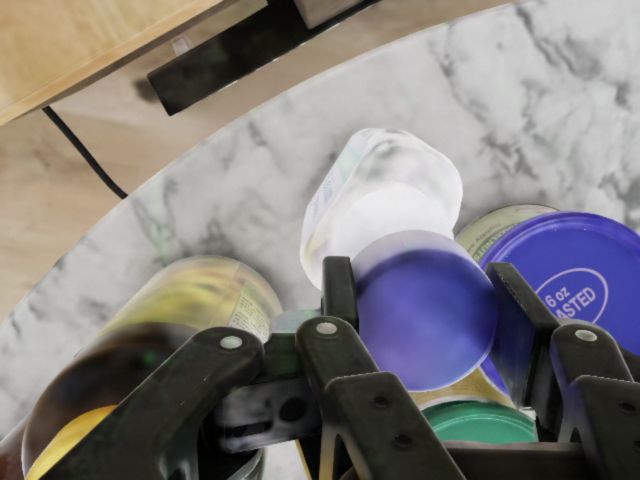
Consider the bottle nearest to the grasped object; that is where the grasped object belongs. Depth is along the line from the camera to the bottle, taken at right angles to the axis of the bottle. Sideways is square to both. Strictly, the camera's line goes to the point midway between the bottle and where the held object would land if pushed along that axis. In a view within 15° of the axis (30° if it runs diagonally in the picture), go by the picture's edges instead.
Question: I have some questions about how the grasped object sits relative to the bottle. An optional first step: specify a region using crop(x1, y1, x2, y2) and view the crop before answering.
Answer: crop(230, 90, 560, 420)
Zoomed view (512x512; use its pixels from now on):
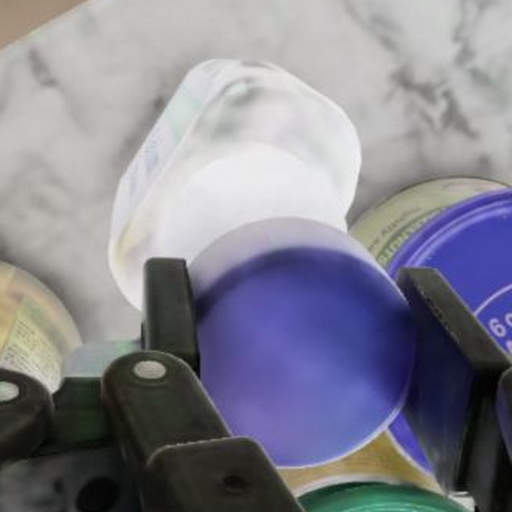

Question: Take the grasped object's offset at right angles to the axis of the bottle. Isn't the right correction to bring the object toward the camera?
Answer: Yes

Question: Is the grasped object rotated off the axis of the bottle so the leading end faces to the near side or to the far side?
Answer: Near side

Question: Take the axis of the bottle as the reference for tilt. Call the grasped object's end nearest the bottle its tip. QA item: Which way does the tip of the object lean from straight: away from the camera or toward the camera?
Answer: The tip leans 7° toward the camera.

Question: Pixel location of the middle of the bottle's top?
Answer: [254, 244]

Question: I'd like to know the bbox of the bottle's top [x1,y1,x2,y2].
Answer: [160, 151, 348, 334]

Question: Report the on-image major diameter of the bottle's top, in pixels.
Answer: 188

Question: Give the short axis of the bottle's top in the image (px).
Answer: 180

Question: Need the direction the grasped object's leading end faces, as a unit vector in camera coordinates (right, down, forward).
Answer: [-0.05, -0.31, 0.95]

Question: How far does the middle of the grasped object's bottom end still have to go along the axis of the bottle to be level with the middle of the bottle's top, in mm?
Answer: Hard to tell when looking along the axis: roughly 15 to 35 mm. A look from the side would settle it.

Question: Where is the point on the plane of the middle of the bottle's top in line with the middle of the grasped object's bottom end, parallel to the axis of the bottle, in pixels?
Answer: [266, 294]
